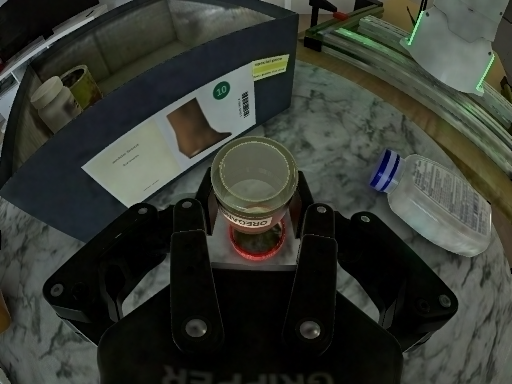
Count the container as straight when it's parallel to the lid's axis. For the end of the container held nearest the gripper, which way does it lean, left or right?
right

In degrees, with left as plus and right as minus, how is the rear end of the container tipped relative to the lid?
-4°

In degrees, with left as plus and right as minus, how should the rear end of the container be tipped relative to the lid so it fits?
+4°

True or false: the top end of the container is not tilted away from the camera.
True

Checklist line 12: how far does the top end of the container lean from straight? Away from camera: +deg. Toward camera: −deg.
-3°

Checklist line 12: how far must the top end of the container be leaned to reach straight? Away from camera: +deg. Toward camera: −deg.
3°

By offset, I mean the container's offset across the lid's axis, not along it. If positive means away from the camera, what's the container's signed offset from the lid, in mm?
+7.5 mm

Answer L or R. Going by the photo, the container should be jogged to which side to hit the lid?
R
